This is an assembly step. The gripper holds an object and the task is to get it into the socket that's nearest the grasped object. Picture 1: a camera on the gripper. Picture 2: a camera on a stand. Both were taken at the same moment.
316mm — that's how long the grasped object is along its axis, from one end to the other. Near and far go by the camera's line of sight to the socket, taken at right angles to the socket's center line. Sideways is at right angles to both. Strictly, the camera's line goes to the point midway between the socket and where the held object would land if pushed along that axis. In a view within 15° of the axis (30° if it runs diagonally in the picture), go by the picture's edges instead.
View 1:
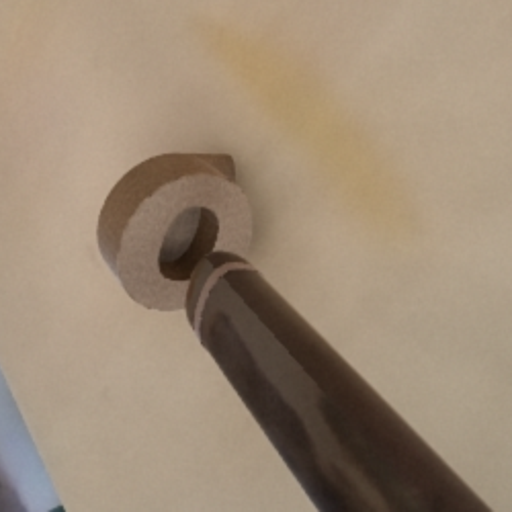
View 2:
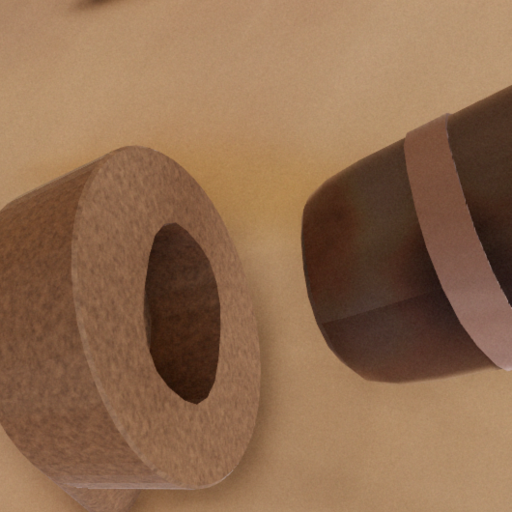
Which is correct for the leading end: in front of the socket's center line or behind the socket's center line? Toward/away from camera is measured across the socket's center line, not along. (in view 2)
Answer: in front

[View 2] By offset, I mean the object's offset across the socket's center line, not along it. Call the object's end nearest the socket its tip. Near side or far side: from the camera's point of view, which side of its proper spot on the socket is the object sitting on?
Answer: Near side

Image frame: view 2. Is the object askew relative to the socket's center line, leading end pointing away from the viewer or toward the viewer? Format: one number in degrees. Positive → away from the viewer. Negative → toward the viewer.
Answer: 5.2

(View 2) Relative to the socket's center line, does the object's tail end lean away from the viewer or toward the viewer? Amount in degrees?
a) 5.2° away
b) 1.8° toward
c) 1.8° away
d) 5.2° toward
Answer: d

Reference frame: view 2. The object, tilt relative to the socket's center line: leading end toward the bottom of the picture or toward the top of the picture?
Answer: down
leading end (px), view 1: [212, 286]
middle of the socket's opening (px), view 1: [189, 244]
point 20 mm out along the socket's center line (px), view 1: [213, 269]
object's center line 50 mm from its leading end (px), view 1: [277, 363]
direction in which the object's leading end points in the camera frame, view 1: [-0.37, -0.19, 0.91]
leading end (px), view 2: [338, 286]
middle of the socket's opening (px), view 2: [185, 310]
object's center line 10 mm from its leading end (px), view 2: [415, 258]
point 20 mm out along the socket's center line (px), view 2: [301, 284]
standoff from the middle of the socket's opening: 2.59 cm
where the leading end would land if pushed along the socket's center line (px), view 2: [176, 321]
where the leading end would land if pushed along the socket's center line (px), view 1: [181, 252]
